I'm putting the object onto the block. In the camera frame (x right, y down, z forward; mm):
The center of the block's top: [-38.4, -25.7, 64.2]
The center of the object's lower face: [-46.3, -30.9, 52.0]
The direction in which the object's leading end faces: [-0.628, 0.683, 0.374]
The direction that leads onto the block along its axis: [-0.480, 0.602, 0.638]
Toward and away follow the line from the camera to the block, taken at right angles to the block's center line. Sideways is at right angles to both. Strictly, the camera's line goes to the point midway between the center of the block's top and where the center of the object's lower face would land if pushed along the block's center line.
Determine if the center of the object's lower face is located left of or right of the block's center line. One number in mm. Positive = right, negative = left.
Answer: -13.7
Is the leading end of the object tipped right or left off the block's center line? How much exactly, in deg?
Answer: Left, 16°
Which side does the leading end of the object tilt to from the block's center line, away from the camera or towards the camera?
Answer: Towards
